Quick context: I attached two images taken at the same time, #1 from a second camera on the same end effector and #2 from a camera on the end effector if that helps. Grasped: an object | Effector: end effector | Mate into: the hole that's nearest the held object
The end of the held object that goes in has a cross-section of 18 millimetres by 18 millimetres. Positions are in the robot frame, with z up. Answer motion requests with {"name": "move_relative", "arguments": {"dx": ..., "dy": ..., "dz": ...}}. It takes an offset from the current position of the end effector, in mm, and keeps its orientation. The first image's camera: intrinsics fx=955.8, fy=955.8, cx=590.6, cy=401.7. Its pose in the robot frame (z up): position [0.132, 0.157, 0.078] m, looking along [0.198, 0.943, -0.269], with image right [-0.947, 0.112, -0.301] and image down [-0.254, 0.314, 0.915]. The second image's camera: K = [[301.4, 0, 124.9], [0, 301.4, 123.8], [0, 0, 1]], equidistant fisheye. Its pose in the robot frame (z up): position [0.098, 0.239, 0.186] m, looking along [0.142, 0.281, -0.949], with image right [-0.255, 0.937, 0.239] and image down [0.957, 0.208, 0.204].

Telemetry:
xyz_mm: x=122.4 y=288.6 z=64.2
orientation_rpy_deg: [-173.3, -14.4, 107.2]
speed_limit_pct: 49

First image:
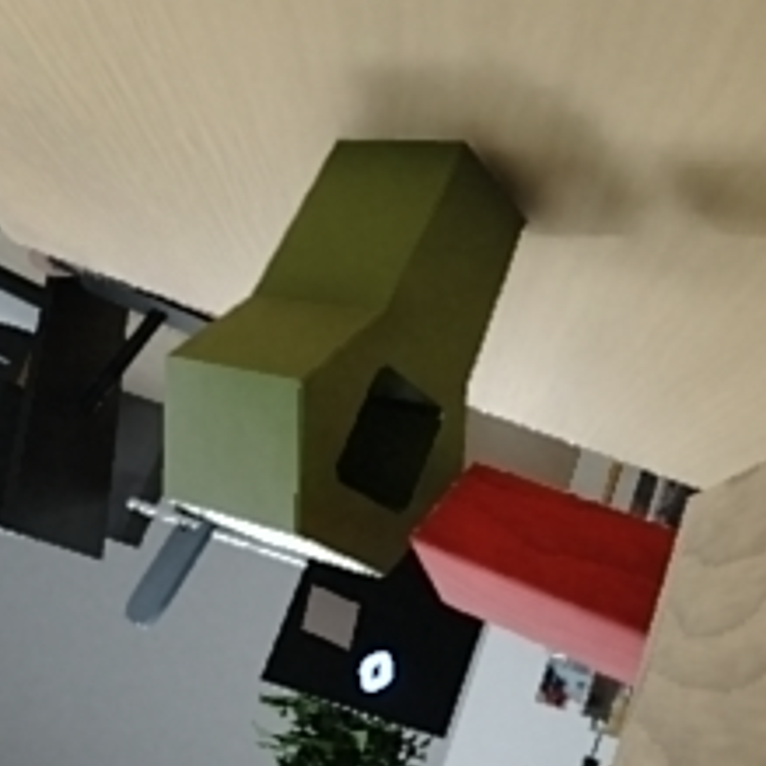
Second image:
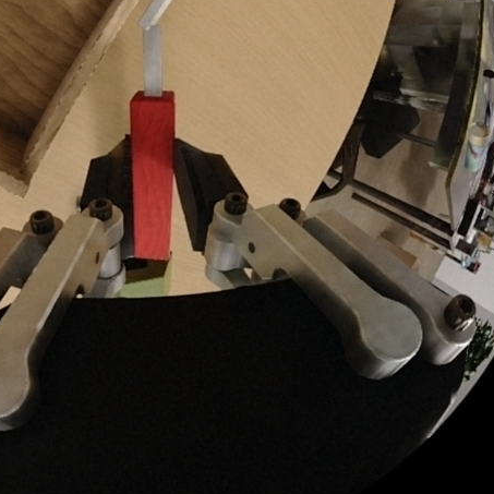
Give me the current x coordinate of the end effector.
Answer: 122.4
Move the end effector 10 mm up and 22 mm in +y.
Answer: {"name": "move_relative", "arguments": {"dx": 0.0, "dy": 22.0, "dz": 10.0}}
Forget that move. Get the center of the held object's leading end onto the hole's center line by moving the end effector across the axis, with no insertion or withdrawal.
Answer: {"name": "move_relative", "arguments": {"dx": 2.6, "dy": -8.0, "dz": -10.3}}
